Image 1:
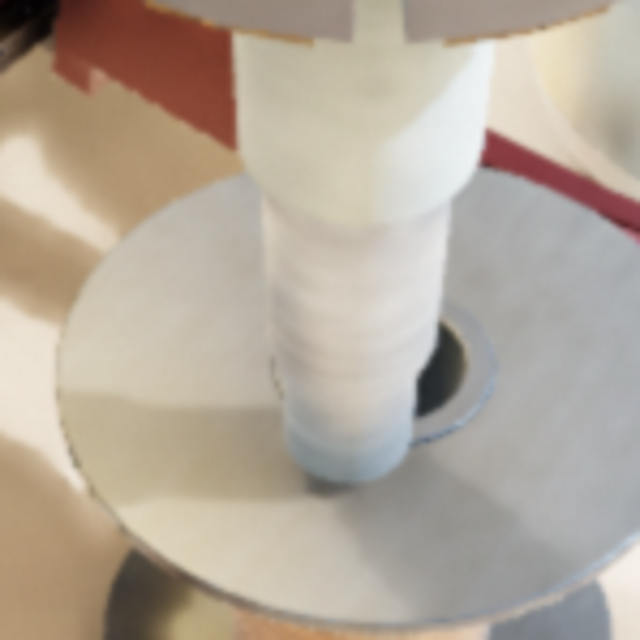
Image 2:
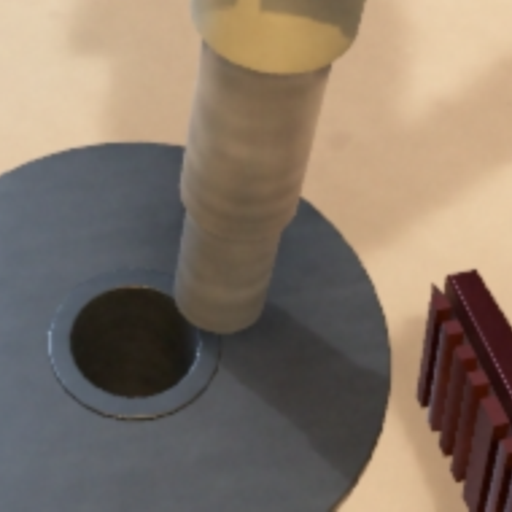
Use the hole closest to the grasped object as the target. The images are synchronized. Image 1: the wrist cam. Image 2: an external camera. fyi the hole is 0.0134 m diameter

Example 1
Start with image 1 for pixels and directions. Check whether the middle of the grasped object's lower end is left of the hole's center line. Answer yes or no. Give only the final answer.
Yes
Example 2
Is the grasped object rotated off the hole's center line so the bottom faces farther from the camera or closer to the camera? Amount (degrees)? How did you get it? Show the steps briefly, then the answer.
Bottom at (347, 438)
50 mm back along its center line: (361, 86)
If it were straight, that would be at (370, 40)
The difference has a component of 44.5 px closer to the camera
At about 10.65 px/mm, that's 44.5 / 10.65 = 4.2 mm
Its top leans asin(4.2 / 50) = 5° that way, so its bottom points farther from the camera
=> 5 degrees farther
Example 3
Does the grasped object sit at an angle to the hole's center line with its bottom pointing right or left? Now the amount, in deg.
0 degrees
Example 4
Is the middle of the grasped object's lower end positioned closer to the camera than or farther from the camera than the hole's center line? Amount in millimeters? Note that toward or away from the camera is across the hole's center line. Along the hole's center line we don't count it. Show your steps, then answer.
Image 1: bottom at (347, 438), hole at (384, 361)
Image 2: bottom at (218, 299), hole at (134, 340)
Let g be the gap along the axis, d the offset away from image 1's camera, and s the offset to the right in image 1
s ≈ -2.5 mm
In image 1 it looks -7.3 mm out along the axis: 0.57 g + 0.82 d + 0.01 s = -7.3
In image 2 it looks 4.6 mm out along the axis: 0.5 g - 0.56 d + 0.66 s = 4.6
Solving: g = 1.4 mm, d = -9.9 mm
=> 9.9 mm closer
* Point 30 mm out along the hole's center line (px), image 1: (400, 151)
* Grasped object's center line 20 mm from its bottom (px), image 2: (240, 186)
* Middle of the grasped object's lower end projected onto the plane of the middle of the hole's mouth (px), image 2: (217, 306)
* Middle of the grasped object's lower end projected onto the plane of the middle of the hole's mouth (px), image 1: (347, 446)
